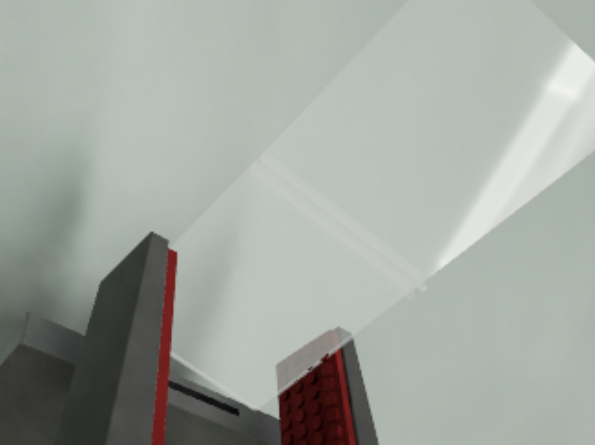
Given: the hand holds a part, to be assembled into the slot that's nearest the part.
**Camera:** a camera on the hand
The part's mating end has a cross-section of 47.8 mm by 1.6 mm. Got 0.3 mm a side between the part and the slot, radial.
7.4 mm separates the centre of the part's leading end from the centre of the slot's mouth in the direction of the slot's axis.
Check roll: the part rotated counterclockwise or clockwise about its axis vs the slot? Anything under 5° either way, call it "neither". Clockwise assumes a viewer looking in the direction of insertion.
clockwise
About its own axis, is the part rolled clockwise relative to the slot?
yes
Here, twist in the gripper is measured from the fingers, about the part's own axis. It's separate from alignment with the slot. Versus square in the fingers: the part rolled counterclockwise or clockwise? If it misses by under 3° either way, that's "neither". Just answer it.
clockwise
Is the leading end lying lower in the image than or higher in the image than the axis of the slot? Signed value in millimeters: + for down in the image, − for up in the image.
-0.6
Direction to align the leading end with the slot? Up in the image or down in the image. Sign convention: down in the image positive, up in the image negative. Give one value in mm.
+0.6
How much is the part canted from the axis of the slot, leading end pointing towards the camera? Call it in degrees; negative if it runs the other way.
+0.2
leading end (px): [184, 362]
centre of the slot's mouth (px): [166, 382]
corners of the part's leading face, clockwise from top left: [109, 310], [256, 407], [256, 412], [107, 314]
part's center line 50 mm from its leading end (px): [320, 242]
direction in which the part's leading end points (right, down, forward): [-0.61, 0.66, 0.44]
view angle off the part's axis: 51.7°
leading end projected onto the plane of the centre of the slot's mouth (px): [167, 378]
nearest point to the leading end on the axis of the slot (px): [183, 367]
